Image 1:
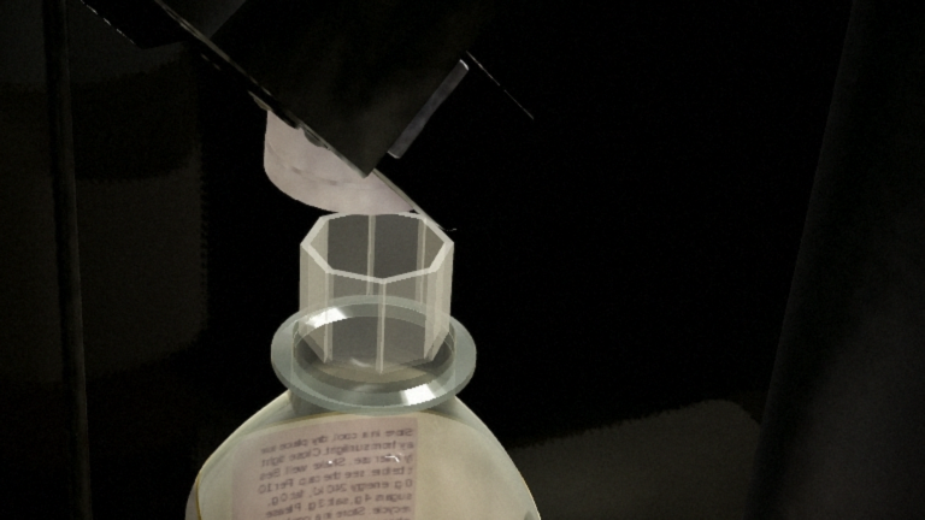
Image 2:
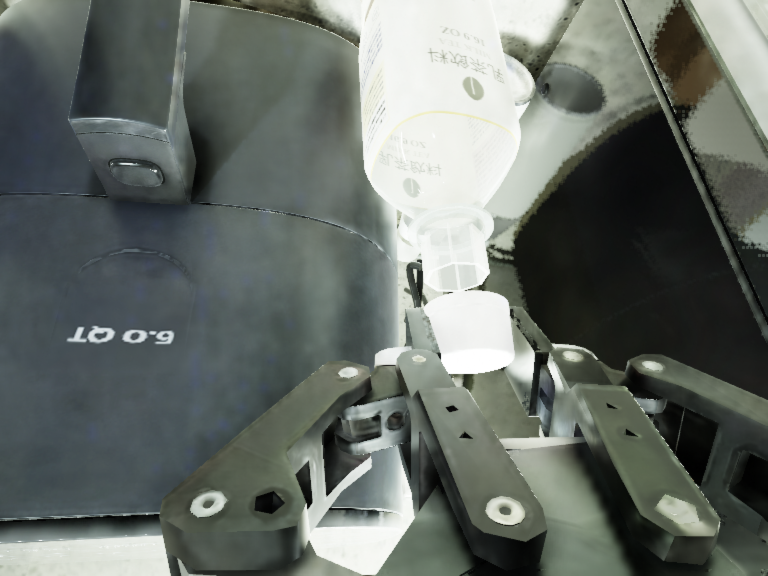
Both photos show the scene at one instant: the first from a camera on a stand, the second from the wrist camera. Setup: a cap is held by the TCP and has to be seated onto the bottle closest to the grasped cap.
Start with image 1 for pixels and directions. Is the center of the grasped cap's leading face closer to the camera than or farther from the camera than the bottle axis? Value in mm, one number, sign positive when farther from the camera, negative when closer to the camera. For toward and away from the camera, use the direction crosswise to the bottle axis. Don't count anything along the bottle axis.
-0.9

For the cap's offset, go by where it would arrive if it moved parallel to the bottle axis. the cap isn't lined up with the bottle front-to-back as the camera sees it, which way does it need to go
back, away from the camera

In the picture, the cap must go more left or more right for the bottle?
More right

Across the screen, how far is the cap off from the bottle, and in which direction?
3.1 mm to the left

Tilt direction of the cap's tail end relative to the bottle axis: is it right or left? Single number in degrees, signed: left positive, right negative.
-2

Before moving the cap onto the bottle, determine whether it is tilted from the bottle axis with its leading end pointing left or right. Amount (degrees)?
left, 2°
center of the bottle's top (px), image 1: [377, 243]
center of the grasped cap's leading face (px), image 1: [359, 168]
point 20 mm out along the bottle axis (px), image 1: [381, 129]
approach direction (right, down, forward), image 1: [-0.05, 0.86, 0.51]
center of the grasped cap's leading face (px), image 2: [465, 308]
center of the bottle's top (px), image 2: [456, 277]
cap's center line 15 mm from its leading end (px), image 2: [469, 349]
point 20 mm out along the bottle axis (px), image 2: [463, 328]
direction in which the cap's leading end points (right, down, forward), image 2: [-0.02, -0.90, 0.43]
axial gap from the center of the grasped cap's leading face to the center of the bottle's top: 13.6 mm
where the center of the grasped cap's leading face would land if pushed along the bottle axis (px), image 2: [460, 273]
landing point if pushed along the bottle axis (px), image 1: [357, 245]
